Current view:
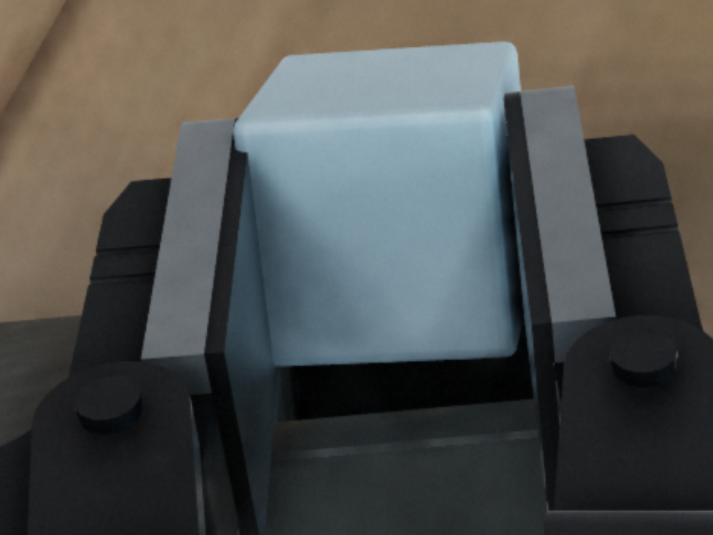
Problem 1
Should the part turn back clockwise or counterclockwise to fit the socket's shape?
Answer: counterclockwise

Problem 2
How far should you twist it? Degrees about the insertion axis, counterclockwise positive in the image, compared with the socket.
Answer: +8

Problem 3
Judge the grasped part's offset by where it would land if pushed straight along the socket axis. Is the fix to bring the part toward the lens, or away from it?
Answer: Away from the lens, 3.3 mm.

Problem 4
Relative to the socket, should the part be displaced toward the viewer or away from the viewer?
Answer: Away from the viewer

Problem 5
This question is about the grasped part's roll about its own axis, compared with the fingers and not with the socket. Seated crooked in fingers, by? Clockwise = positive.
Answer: +7°
